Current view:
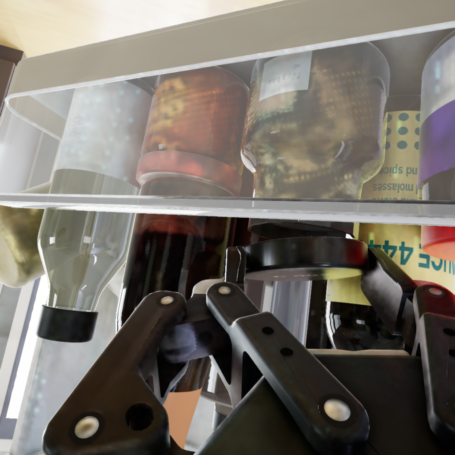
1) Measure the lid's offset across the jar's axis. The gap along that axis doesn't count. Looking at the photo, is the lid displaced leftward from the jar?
No

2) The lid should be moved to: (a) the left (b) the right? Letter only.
a

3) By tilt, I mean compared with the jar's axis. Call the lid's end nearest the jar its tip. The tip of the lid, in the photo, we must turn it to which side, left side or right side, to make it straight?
right
